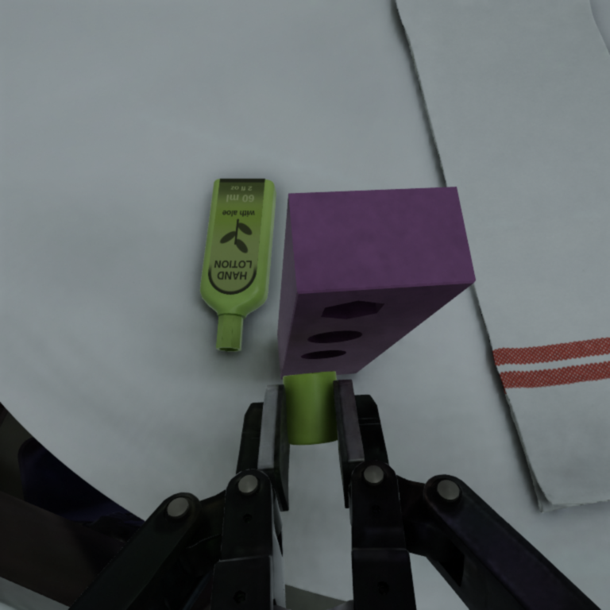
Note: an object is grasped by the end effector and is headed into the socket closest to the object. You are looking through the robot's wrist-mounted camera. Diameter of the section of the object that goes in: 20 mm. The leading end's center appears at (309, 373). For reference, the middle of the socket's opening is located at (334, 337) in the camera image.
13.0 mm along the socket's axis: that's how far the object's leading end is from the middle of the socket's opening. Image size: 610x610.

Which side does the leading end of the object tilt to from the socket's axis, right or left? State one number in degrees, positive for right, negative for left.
0

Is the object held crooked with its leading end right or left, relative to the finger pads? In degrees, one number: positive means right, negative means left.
-1

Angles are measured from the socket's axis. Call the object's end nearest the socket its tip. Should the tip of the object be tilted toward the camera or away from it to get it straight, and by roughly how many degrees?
Away from the camera, 6°

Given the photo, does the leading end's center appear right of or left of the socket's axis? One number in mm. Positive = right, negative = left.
-10.9

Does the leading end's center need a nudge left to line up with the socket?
No
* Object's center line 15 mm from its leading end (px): (313, 415)
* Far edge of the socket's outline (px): (334, 342)
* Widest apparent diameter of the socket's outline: 55 px
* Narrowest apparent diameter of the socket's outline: 11 px
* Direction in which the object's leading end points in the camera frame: [-0.10, -0.98, 0.18]
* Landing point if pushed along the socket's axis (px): (306, 339)
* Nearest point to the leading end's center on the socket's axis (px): (338, 371)
